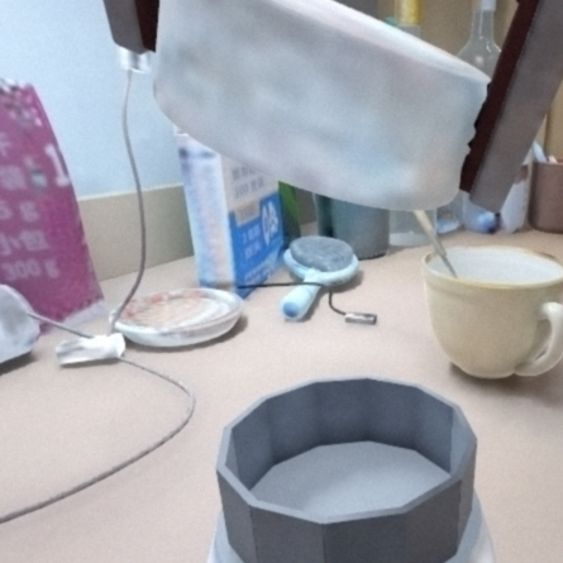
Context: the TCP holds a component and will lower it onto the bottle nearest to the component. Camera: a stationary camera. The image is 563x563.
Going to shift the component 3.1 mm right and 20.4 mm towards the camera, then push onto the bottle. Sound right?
Not yet. Swing the component's top 17° left and 11° away from the camera, pivoting on its bottom. Then make that move, and guide it straight on.
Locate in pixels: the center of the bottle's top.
(349, 434)
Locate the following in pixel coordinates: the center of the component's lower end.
(317, 143)
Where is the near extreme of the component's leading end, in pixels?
(307, 192)
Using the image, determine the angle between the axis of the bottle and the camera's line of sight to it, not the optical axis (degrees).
56
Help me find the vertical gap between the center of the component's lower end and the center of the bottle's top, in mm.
47.1
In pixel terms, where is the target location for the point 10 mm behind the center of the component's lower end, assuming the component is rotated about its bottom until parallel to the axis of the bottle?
(314, 79)
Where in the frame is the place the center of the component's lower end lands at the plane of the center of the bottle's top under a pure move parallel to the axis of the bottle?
(330, 381)
